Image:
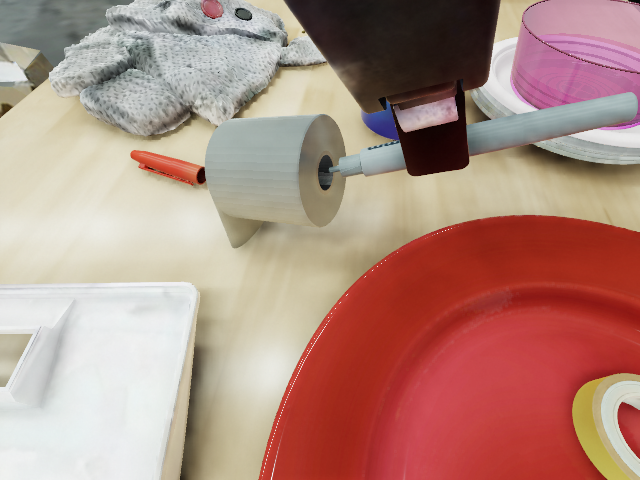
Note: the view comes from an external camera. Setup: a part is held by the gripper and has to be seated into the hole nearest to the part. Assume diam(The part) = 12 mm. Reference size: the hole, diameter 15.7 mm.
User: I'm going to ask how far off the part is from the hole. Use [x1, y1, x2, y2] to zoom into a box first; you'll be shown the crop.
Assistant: [280, 100, 420, 240]
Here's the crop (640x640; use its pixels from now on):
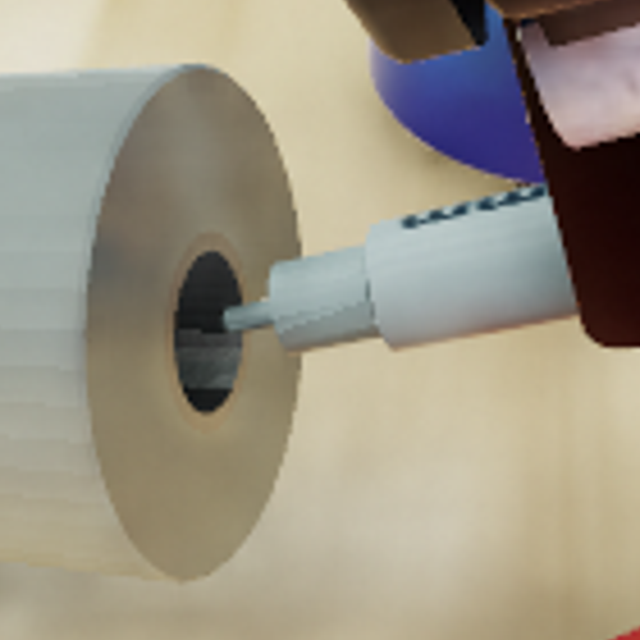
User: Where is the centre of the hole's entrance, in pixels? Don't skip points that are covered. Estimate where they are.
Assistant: [210, 333]
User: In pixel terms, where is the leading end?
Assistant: [222, 322]
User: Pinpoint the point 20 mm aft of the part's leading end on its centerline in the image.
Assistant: [421, 280]
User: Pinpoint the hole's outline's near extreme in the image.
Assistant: [173, 332]
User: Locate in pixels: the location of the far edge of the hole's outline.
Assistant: [243, 334]
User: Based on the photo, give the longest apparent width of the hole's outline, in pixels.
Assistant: 164 px
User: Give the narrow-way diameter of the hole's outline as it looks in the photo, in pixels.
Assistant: 70 px
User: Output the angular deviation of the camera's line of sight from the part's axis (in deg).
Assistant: 69°
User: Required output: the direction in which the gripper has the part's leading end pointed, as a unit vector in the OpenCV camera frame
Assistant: [-0.90, 0.10, 0.41]
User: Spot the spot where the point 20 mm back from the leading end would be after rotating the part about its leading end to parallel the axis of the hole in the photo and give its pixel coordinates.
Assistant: [418, 329]
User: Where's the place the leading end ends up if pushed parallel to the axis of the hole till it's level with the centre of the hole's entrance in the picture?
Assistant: [211, 322]
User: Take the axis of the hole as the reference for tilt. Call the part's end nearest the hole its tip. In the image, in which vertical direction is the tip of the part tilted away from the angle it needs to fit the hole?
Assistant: Down
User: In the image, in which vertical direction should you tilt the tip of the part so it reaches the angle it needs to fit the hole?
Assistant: Up
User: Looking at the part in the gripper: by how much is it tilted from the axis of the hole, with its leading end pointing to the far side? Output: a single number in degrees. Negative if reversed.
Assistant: -4
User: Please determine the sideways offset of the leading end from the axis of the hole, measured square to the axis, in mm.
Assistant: 1.0 mm
